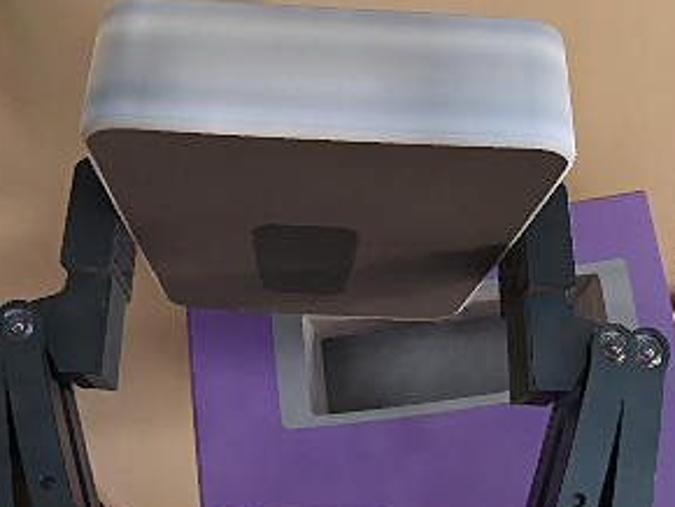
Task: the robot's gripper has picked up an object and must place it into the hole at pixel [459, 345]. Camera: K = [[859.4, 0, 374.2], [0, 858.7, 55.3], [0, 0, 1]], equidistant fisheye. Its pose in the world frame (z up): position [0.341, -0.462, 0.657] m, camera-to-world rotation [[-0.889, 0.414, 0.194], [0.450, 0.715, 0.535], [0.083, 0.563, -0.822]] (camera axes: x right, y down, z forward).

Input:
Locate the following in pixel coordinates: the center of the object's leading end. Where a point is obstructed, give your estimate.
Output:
(313, 275)

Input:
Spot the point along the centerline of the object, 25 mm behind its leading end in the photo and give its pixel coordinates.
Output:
(317, 239)

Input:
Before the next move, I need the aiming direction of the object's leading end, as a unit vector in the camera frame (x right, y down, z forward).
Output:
[-0.09, 0.50, 0.86]

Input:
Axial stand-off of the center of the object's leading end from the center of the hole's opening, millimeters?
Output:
Can't tell exactly when looking along the axis: about 0 to 16 mm. A side view would settle it.

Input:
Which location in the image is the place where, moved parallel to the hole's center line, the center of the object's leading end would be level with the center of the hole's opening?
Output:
(317, 281)

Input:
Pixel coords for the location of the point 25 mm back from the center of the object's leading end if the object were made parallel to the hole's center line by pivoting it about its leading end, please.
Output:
(297, 244)

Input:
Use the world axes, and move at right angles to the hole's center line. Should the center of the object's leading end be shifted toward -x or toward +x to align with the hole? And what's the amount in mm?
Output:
23.2 mm -x

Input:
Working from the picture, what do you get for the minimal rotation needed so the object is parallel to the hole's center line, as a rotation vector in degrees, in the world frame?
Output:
[0, 4, 8]

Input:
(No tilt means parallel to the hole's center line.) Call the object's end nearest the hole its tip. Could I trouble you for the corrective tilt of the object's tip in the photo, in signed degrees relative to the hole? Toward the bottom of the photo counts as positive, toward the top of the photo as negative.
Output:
-3°

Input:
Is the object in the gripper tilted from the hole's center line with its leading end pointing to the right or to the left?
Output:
left

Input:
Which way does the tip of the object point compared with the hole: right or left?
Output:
Left

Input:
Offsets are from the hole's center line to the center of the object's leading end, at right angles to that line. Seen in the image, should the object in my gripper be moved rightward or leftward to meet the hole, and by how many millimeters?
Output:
Rightward, 29.9 mm

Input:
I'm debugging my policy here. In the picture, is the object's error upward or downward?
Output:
Upward

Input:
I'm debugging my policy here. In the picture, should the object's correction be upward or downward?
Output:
Downward

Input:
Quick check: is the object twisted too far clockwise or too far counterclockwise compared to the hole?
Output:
clockwise

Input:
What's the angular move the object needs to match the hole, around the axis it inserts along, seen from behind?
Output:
7 degrees counterclockwise

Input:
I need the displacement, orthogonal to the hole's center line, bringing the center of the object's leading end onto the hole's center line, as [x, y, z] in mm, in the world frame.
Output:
[-23.2, 17.7, 15.9]
